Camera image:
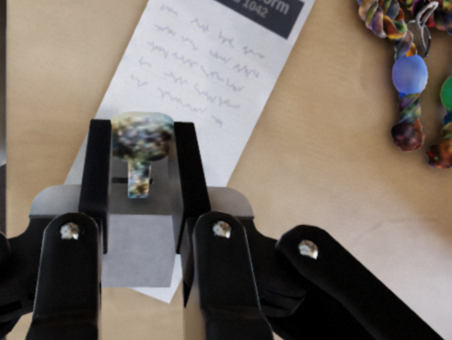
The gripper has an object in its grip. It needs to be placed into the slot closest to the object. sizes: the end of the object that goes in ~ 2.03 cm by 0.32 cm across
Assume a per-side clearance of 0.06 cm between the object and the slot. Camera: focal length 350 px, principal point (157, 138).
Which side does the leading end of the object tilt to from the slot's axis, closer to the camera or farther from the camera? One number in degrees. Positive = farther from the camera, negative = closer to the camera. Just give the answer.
22
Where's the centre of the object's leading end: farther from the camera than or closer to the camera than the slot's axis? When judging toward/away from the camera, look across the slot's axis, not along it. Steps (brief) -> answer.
Leading end at (137, 194), slot at (130, 180)
Gap along the axis ≈ 1.2 mm
Pushed straight in, it lands at (137, 196)
Its miss has a component of 15.9 px closer to the camera
Scale that way ≈ 1.41 px/mm
Offset = 15.9 / 1.41 = 11.3 mm
So: closer
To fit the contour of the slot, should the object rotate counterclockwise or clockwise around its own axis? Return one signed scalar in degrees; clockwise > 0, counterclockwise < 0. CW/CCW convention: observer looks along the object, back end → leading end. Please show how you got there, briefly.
Across its leading end, its midline runs from (127, 195) to (147, 194)
Matched to the slot, that would run from (127, 194) to (147, 194)
So it's rolled about 2° counterclockwise
So: 2
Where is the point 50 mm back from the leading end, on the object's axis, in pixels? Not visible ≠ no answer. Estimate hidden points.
(143, 122)
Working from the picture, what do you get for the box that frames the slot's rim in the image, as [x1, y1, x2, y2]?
[106, 176, 153, 184]
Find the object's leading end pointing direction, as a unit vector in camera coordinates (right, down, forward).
[-0.08, 0.60, 0.80]
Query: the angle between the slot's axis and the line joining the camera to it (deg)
52 degrees
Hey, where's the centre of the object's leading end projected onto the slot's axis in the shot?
(130, 178)
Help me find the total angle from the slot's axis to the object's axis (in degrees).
22 degrees
